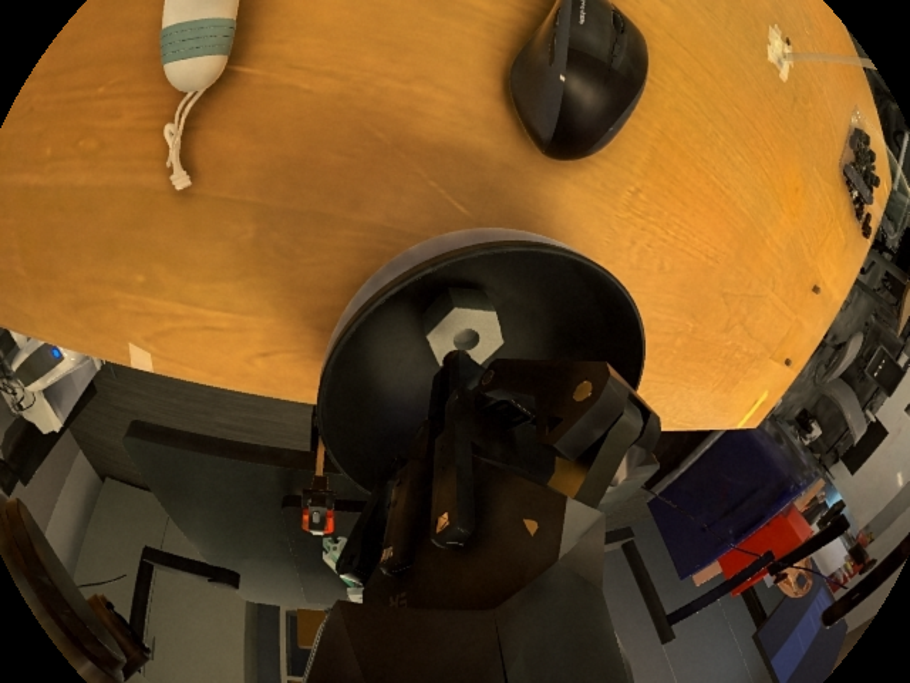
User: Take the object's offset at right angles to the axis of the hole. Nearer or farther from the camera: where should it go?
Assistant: farther
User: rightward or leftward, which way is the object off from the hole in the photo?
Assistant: leftward
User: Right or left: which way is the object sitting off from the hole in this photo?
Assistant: left
